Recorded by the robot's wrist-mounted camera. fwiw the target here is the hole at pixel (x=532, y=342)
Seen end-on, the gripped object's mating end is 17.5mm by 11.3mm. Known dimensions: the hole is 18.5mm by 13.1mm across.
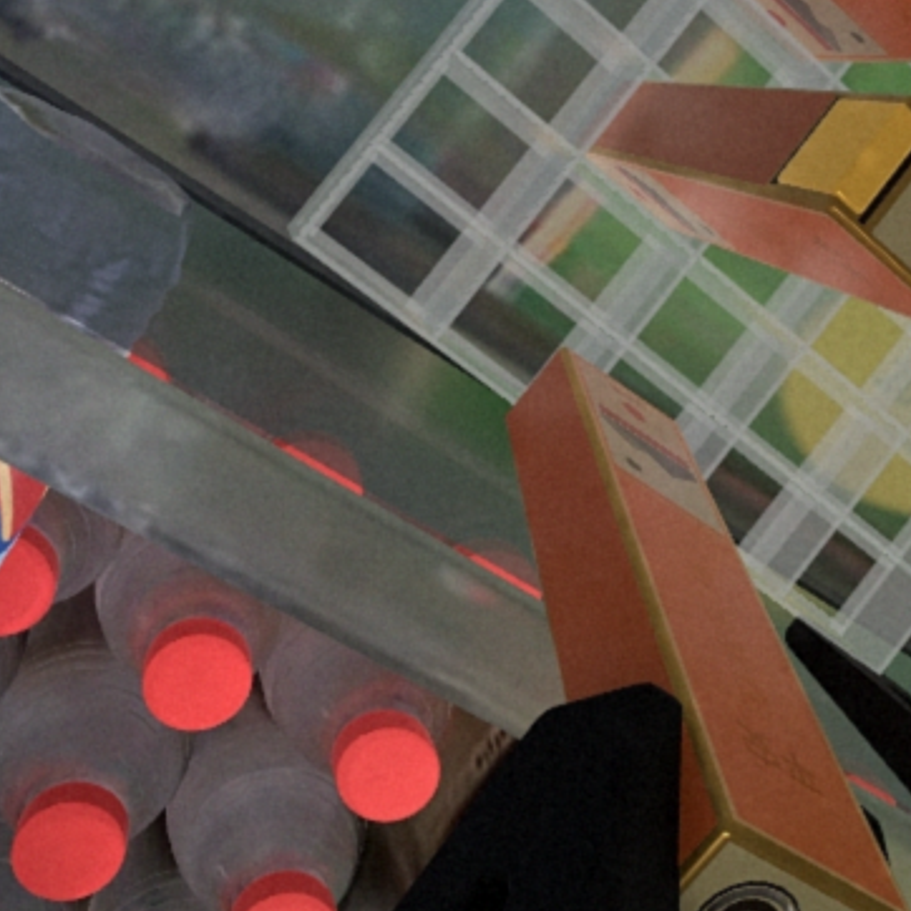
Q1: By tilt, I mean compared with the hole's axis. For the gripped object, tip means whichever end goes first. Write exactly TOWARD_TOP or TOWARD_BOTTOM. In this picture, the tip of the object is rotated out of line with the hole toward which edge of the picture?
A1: TOWARD_TOP

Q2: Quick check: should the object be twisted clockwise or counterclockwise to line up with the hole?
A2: clockwise

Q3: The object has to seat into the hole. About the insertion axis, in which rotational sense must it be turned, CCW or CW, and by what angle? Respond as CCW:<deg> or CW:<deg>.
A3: CW:3.2

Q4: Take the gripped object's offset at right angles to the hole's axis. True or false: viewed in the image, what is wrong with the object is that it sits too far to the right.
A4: True

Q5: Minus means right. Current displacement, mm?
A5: -4 mm

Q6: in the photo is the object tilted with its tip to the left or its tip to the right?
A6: right

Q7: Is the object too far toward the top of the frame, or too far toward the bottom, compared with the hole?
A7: Too far toward the bottom

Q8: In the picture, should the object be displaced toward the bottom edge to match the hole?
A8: No

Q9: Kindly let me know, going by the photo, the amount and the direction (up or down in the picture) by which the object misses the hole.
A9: Down, 7 mm
